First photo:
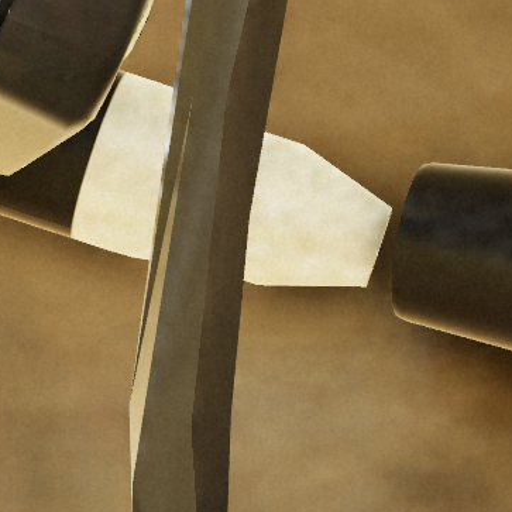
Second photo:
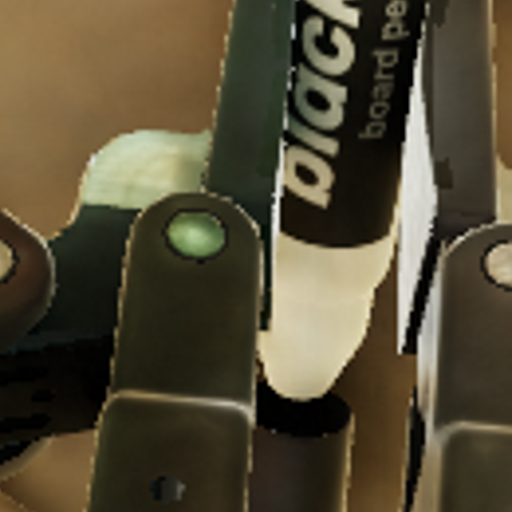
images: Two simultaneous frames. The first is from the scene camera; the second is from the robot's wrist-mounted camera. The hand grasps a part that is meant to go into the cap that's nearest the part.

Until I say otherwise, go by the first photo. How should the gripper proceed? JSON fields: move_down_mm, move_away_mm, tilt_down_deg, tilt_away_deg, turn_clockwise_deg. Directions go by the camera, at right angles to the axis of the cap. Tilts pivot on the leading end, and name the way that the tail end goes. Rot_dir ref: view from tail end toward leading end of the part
{"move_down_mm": -1.2, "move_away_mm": -1.6, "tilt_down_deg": 8, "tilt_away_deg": 11, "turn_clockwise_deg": 0}
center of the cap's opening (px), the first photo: [414, 240]
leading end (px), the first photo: [379, 247]
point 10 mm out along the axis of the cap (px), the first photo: [313, 222]
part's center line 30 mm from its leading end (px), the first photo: [86, 151]
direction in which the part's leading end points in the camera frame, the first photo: [0.94, 0.31, -0.17]
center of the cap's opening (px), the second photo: [293, 409]
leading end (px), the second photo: [298, 378]
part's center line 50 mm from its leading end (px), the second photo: [353, 54]
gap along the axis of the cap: 4 mm
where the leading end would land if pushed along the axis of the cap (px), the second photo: [294, 402]
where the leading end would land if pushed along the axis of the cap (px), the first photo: [415, 254]

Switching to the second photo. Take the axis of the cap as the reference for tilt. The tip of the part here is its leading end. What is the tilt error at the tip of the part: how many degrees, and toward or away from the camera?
14° away from the camera

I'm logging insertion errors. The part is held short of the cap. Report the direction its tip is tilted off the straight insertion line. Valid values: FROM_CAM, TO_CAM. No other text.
FROM_CAM
